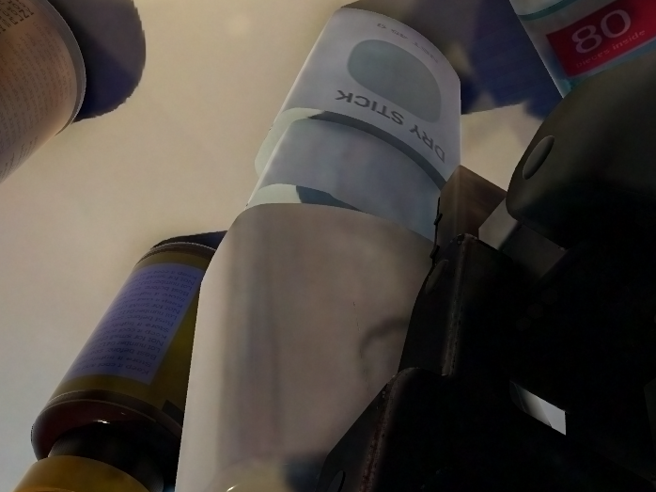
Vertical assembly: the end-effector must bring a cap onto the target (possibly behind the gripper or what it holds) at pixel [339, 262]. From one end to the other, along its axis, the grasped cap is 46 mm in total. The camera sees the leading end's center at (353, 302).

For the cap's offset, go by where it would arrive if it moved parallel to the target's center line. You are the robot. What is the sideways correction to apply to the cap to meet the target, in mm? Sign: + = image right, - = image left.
-3.7 mm

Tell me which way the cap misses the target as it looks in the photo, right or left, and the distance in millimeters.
Right, 3.7 millimeters

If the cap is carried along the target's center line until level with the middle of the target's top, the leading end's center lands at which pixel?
(367, 228)

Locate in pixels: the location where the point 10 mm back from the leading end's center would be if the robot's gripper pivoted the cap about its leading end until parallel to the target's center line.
(344, 347)

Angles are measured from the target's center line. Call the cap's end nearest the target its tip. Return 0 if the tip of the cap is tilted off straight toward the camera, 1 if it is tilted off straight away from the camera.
1

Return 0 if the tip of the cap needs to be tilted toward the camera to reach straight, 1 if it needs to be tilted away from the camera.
0

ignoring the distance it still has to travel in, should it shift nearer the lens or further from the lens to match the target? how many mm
further from the lens, 8.8 mm

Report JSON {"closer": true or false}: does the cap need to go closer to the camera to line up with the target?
{"closer": false}
